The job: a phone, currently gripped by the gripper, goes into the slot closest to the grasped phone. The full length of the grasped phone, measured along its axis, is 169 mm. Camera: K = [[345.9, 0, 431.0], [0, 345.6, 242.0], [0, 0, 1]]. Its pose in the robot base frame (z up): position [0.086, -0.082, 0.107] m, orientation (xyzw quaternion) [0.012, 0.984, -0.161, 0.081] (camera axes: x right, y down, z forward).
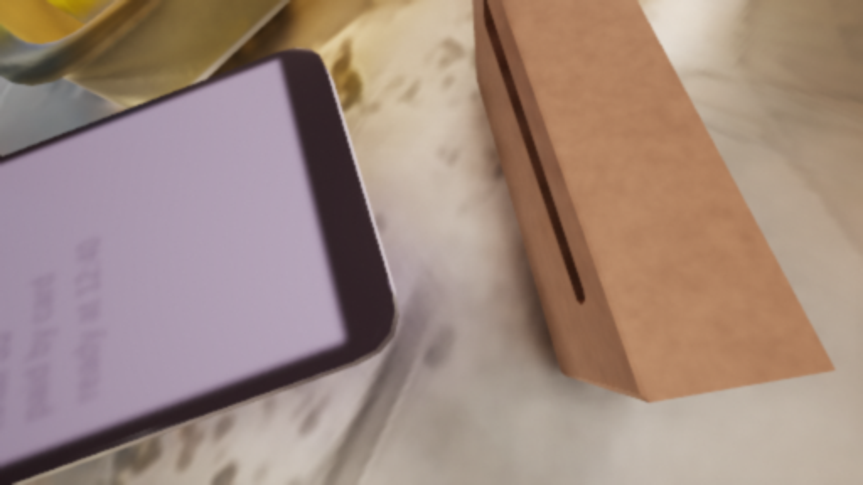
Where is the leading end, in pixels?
(358, 169)
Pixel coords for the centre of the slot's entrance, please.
(524, 130)
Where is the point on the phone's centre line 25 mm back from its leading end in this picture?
(247, 210)
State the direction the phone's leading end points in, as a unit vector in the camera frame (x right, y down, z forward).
[0.94, -0.34, -0.02]
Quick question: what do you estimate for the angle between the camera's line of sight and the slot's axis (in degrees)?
77°
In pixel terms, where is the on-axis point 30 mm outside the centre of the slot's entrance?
(390, 164)
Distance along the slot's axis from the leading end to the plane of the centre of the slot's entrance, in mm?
36 mm
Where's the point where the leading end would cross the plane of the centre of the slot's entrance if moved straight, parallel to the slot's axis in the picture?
(530, 125)
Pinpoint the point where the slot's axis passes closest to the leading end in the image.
(366, 170)
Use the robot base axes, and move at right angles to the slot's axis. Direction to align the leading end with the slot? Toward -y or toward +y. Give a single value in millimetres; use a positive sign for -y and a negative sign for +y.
3
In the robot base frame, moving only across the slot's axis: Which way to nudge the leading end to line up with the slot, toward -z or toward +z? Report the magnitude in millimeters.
-z, 5 mm
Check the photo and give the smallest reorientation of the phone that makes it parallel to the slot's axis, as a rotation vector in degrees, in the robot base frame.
[0, 1, -8]
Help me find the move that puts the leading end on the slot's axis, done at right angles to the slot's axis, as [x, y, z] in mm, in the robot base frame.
[0.5, -2.7, -5.4]
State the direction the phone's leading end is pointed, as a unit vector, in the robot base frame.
[-0.95, -0.32, -0.03]
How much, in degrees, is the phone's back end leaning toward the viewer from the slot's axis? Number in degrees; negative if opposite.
6
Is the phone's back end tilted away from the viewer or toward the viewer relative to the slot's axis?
toward
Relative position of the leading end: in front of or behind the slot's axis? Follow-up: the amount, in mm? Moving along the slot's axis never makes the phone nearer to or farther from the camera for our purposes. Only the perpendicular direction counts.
in front, 6 mm
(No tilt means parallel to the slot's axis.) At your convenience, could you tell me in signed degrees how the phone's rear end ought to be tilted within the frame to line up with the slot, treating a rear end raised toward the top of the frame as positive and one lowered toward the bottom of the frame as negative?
+6°
